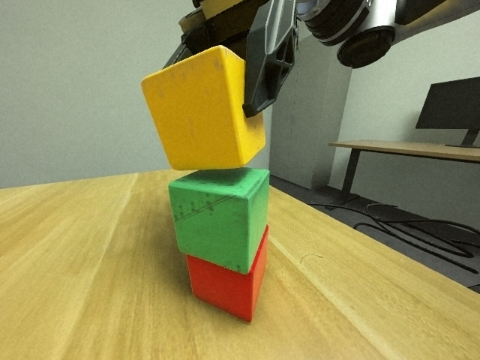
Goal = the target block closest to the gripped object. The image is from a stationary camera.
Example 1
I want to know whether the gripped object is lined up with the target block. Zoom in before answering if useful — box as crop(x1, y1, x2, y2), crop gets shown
crop(90, 10, 310, 230)
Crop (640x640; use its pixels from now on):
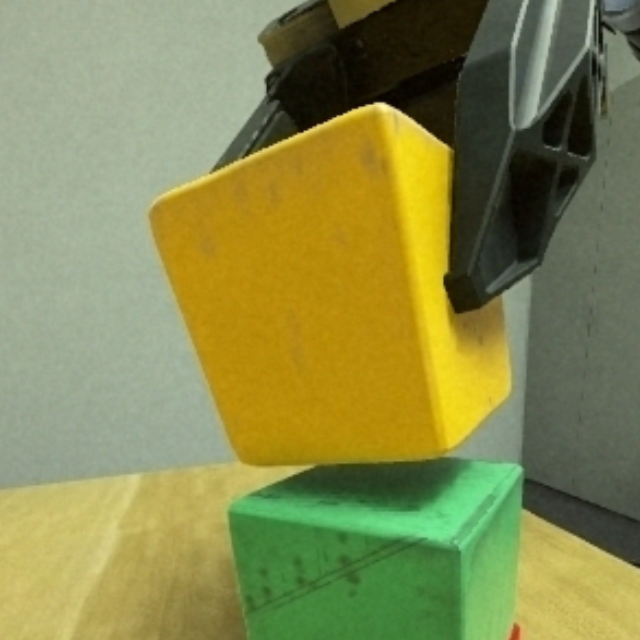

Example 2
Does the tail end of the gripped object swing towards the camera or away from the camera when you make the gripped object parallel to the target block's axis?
away

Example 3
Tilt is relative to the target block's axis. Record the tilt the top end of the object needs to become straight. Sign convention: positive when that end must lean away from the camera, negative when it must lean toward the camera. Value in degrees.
2°

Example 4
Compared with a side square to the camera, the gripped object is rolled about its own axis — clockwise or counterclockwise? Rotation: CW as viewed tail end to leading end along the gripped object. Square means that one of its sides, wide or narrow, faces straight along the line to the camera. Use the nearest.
clockwise

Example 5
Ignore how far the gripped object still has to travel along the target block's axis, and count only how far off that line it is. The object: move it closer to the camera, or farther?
Closer

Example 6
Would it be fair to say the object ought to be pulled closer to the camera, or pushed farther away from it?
pulled

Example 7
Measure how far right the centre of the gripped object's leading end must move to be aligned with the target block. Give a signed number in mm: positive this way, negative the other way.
+0.3

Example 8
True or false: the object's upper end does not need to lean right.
false

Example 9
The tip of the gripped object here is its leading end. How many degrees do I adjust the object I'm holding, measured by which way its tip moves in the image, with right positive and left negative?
-10°

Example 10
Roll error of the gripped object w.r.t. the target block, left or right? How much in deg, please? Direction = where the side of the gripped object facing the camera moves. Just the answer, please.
left, 1°

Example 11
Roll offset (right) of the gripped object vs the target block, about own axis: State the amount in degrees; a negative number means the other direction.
-1

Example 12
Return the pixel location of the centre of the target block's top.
(392, 479)

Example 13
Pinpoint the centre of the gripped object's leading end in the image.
(389, 429)

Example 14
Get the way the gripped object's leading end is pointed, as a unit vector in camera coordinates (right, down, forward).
[0.18, 0.91, 0.38]

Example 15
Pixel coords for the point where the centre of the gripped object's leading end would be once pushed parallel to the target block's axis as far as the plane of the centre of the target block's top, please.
(390, 466)

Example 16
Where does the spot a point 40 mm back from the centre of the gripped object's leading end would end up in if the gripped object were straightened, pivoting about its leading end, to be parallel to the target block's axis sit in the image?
(378, 185)
